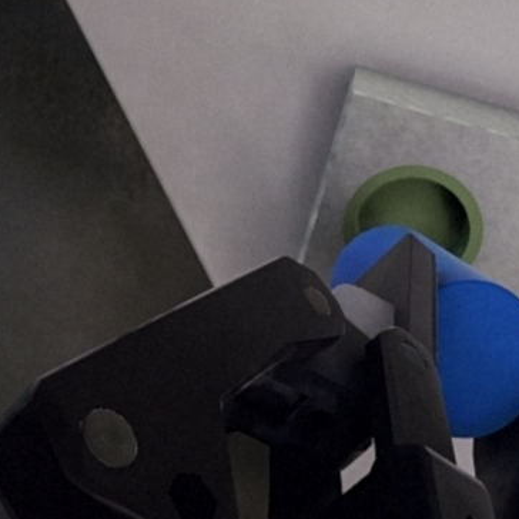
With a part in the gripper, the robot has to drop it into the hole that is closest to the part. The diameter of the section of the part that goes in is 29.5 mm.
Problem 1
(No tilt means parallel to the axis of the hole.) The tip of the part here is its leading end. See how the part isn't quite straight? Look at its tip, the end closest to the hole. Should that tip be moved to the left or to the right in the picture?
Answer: Right
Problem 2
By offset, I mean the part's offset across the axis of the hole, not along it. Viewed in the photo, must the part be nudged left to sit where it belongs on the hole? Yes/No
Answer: No
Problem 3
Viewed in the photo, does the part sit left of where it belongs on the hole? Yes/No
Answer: Yes
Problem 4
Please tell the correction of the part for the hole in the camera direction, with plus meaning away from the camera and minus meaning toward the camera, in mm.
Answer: -6.5 mm
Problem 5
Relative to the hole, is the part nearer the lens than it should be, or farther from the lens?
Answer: Farther
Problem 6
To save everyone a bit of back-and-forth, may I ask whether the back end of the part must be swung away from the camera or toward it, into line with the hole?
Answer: Away
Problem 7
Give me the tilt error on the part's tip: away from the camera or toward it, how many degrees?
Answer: Away from the camera, 15°
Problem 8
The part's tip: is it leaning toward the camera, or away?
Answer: away
